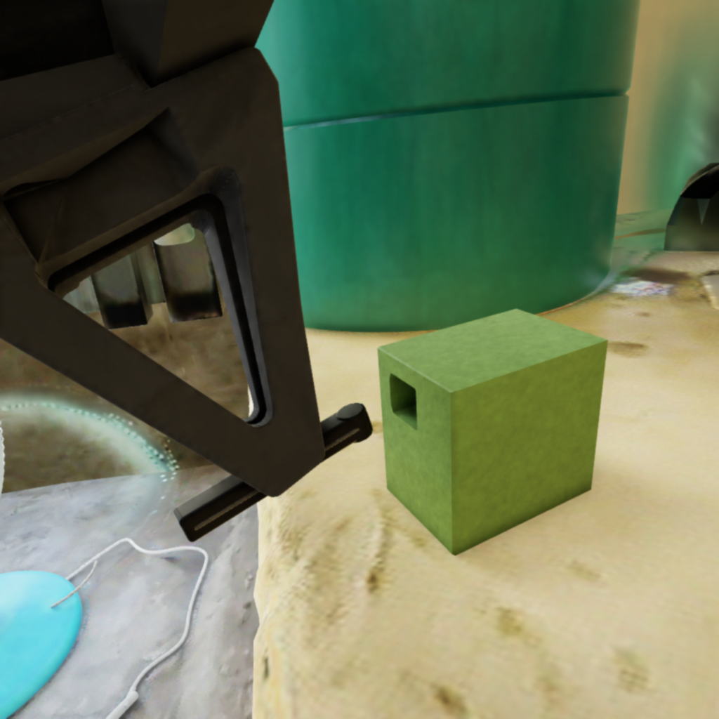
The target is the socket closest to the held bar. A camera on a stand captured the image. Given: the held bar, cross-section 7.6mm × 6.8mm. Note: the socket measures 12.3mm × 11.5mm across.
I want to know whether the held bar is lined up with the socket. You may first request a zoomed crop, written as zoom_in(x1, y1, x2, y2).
zoom_in(290, 320, 460, 490)
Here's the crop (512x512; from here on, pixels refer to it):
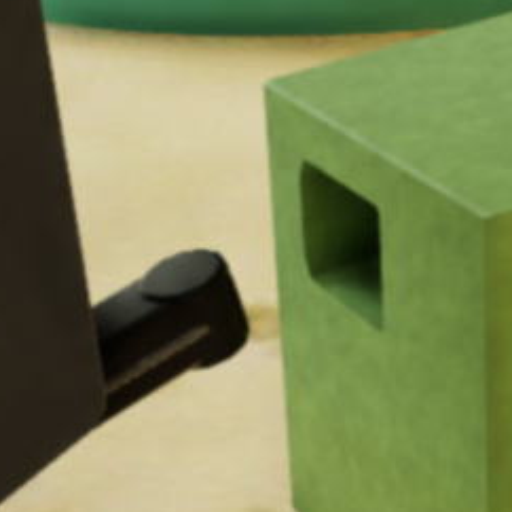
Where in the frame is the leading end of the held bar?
(228, 284)
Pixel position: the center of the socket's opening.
(340, 243)
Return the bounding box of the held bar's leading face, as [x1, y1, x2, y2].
[198, 242, 262, 331]
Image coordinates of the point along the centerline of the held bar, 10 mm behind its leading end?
(122, 349)
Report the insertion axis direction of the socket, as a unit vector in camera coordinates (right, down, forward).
[0.88, -0.25, 0.40]
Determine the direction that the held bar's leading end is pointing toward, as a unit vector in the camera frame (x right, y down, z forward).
[0.81, -0.45, 0.38]
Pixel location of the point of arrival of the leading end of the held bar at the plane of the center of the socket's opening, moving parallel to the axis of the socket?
(357, 242)
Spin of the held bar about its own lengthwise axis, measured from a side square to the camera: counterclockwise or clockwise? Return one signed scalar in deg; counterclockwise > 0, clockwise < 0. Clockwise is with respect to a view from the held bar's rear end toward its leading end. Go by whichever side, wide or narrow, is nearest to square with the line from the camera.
-31
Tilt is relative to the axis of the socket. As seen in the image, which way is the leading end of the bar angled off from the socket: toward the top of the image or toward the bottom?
top
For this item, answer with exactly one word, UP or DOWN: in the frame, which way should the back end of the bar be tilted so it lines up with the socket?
UP
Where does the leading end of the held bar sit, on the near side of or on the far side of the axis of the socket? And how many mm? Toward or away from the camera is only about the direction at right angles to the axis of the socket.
3 mm to the near side
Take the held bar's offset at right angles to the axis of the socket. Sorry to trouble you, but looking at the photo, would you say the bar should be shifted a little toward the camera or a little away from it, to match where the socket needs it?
away
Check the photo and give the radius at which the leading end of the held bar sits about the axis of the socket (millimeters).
3
